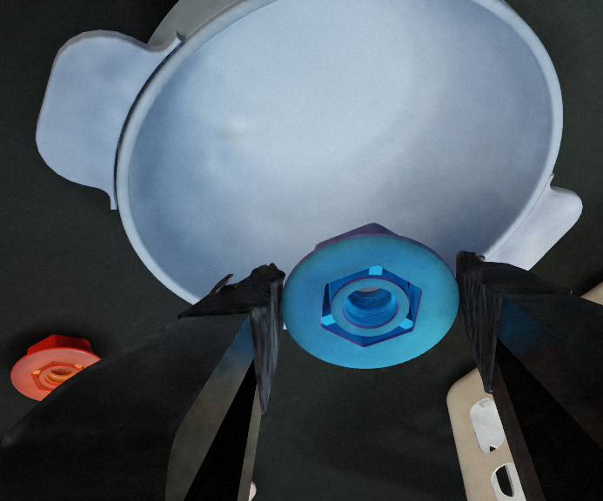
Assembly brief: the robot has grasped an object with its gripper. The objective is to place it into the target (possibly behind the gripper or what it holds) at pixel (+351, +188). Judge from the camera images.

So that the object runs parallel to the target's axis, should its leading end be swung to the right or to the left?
left

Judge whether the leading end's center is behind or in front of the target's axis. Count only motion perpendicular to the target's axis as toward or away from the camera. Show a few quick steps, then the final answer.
Leading end at (366, 271), target at (351, 188)
Gap along the axis ≈ 37.6 mm
Pushed straight in, it lands at (330, 165)
Its miss has a component of 28.0 px toward the viewer
Scale that way ≈ 2.86 px/mm
Offset = 28.0 / 2.86 = 9.8 mm
=> in front

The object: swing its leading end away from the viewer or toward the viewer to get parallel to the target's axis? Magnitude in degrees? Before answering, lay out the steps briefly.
If it were straight, the object would be seen about 50° from end-on
It's seen about 40° from end-on
Its rear end leans 50 - 40 = 10° toward the viewer, so its leading end points away from the viewer
=> 10° toward

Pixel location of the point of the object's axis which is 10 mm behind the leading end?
(369, 302)

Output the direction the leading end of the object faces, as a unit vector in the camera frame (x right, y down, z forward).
[-0.03, -0.61, 0.79]

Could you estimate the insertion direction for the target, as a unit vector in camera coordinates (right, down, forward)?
[-0.21, -0.70, 0.68]
